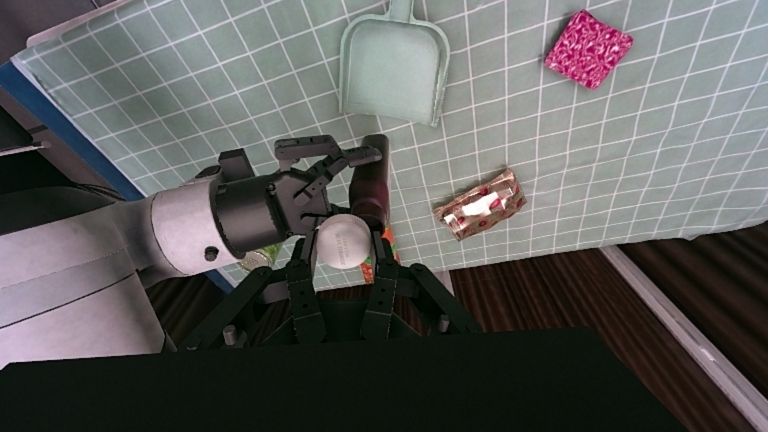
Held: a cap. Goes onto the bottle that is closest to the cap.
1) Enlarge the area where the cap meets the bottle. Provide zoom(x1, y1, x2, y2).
zoom(290, 170, 430, 310)
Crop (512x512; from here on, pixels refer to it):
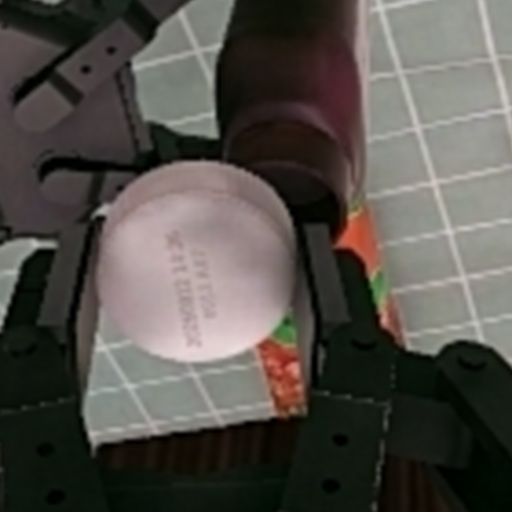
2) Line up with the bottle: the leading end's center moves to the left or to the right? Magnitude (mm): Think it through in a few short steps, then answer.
Leading end at [199, 244], bottle at [281, 213]
Gap along the axis ≈ 33.6 mm
Pushed straight on, it lands at [219, 151]
Its miss has a component of 71.0 px to the left
Scale that way ≈ 4.0 px/mm
Offset = 71.0 / 4.0 = 17.8 mm
Final answer: 17.8 mm right
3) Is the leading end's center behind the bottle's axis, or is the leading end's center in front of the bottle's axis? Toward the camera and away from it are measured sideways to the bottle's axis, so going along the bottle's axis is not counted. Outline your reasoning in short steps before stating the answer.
Leading end at [199, 244], bottle at [281, 213]
Gap along the axis ≈ 33.6 mm
Pushed straight on, it lands at [219, 151]
Its miss has a component of 52.1 px toward the viewer
Scale that way ≈ 3.07 px/mm
Offset = 52.1 / 3.07 = 17.0 mm
Final answer: In front
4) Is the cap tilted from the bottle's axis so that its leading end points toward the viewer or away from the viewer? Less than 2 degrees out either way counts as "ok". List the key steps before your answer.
If it were straight, the cap would be seen about 44° from end-on
It's seen about 32° from end-on
Its back end leans 44 - 32 = 12° toward the viewer, so its leading end points away from the viewer
Final answer: Away
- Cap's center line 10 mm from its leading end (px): [198, 270]
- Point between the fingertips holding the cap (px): [196, 274]
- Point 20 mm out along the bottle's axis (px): [274, 268]
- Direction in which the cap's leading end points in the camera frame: [-0.12, -0.46, 0.88]
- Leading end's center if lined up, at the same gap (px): [269, 309]
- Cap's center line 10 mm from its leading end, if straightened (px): [192, 277]
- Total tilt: 13 degrees
